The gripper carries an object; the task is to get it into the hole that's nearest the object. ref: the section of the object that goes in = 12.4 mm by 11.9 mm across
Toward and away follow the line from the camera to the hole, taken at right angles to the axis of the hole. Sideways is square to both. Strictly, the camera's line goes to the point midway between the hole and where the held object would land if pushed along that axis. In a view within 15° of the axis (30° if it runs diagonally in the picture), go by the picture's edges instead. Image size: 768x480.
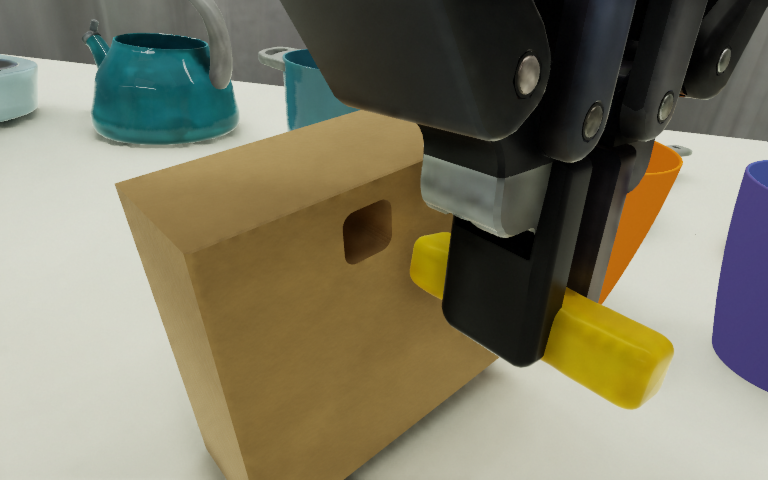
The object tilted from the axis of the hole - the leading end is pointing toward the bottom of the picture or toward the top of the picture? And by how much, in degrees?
Down, 1°

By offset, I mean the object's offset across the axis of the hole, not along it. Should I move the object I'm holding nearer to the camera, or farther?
I should move it nearer.

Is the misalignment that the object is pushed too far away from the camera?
Yes

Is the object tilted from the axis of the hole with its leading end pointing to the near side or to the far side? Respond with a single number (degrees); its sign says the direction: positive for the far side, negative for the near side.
2

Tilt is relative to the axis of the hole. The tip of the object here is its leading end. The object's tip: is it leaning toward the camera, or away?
away

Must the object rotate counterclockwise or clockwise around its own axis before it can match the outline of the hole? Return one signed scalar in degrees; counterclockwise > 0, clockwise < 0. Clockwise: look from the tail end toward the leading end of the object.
14

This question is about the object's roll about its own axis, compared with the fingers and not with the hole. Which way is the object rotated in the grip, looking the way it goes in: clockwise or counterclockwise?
clockwise
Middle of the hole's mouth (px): (368, 232)
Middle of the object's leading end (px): (424, 253)
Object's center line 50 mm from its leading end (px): (638, 368)
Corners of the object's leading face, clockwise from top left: (411, 234), (445, 228), (437, 270), (404, 279)
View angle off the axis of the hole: 48°
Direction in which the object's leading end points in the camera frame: [-0.64, -0.36, 0.68]
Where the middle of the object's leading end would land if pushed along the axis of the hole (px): (394, 236)
